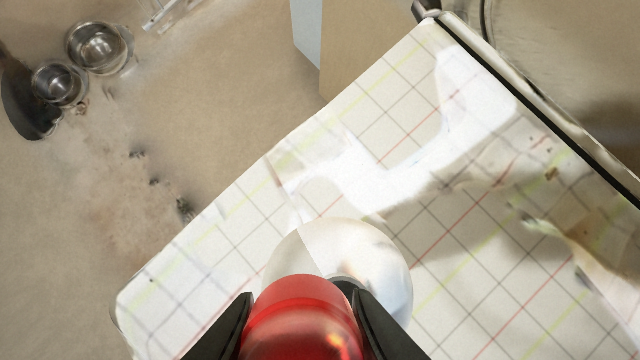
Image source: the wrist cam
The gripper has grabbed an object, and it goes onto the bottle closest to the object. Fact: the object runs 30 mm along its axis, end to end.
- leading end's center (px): [301, 323]
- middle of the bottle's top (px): [341, 309]
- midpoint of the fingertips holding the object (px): [301, 311]
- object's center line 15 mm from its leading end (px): [301, 349]
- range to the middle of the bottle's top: 12.7 cm
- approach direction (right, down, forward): [0.01, 0.18, 0.98]

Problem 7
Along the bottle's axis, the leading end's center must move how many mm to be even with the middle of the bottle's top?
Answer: Unclear when looking along the axis: probably 23 to 37 mm. A side view would settle it.
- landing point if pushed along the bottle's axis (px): [306, 307]
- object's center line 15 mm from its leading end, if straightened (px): [297, 338]

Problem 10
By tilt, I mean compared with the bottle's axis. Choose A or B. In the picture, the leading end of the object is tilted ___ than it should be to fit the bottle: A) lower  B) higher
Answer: B

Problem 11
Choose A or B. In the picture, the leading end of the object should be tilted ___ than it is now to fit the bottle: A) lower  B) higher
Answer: A

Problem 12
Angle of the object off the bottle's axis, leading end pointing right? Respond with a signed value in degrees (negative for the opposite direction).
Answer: -3

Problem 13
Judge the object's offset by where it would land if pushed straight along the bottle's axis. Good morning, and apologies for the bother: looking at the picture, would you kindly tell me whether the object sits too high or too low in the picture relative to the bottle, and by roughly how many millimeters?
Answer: Too high, by 0.6 mm

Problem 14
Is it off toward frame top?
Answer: Yes
